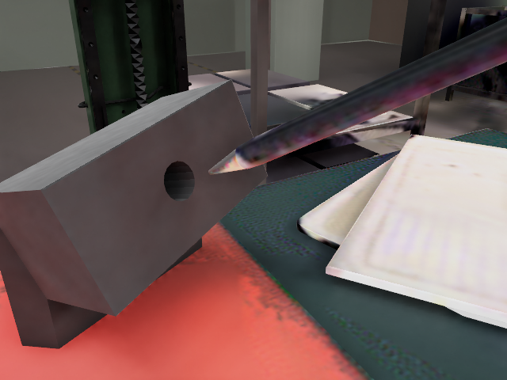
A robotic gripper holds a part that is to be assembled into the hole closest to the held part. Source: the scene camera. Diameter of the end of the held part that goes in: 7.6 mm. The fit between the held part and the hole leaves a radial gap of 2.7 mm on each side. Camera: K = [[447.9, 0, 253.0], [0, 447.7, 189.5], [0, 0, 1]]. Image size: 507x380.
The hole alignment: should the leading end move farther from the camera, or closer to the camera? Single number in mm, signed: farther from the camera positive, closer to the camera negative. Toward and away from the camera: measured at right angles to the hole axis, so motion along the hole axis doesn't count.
-3.2
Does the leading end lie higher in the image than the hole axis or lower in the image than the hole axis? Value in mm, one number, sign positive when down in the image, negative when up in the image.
-2.1
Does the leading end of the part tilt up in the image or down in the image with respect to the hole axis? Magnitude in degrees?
15 degrees down
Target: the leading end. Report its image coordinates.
(210,172)
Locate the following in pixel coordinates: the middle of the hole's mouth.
(179,181)
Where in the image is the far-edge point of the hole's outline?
(194,179)
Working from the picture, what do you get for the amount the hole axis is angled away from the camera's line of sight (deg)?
41
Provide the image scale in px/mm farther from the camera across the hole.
2.4
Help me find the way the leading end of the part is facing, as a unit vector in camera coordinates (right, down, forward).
[-0.76, 0.29, 0.59]
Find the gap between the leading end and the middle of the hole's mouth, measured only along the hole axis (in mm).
10.8
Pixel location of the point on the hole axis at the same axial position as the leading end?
(203,179)
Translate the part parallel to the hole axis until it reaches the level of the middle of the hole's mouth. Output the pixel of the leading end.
(186,174)
